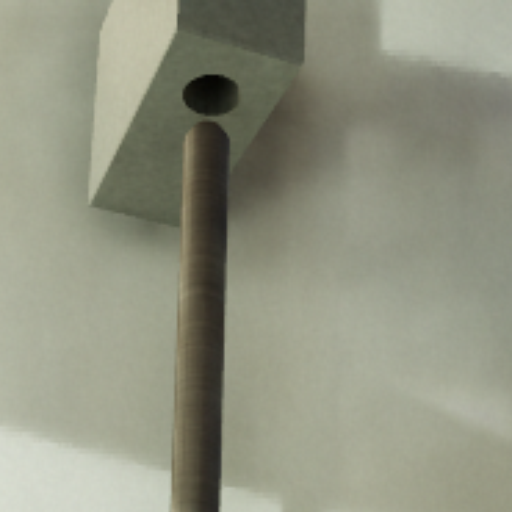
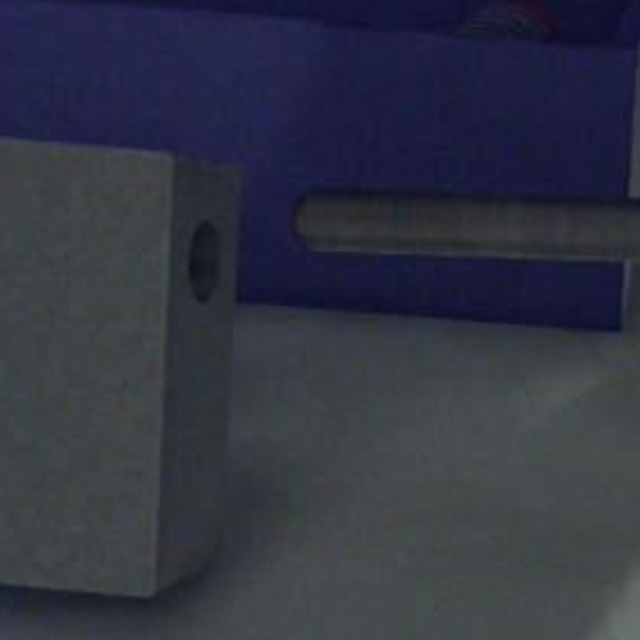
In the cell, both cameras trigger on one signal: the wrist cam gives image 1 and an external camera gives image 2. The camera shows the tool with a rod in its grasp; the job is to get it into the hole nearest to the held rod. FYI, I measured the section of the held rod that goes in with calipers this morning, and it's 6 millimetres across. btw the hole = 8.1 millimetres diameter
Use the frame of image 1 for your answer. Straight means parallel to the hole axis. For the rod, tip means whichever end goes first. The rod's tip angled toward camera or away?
away
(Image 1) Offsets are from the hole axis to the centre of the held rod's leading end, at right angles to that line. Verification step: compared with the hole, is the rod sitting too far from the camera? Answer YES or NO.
NO
